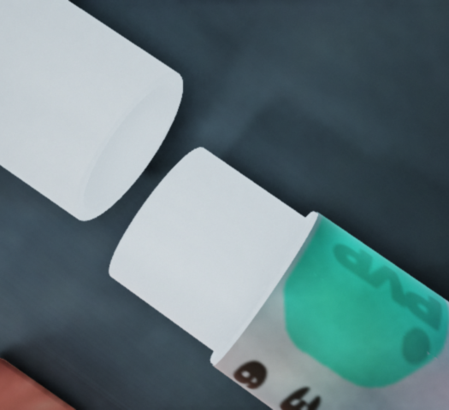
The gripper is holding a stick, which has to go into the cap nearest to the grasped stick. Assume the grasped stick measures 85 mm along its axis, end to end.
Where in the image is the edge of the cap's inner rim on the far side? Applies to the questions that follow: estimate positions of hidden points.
(147,161)
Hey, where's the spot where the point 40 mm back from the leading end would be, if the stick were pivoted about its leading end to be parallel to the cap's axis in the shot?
(421,392)
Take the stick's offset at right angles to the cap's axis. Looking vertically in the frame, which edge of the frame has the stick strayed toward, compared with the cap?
The bottom edge
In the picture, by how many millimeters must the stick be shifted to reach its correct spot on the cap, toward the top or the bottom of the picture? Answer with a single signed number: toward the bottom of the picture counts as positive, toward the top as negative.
-4.9 mm
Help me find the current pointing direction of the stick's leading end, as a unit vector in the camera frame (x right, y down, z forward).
[-0.82, -0.57, 0.08]
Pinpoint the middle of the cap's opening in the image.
(133,149)
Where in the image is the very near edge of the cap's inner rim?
(114,132)
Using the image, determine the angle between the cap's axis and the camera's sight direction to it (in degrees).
74°
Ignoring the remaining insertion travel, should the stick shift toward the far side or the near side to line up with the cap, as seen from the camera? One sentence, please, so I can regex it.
It should shift toward the far side.
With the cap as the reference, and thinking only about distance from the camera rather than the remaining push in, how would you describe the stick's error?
Closer to the camera than the target
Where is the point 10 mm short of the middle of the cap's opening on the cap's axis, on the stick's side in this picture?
(194,190)
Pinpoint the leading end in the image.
(158,211)
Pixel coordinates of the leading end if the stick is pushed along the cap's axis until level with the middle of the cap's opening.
(108,177)
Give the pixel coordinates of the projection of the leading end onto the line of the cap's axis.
(181,182)
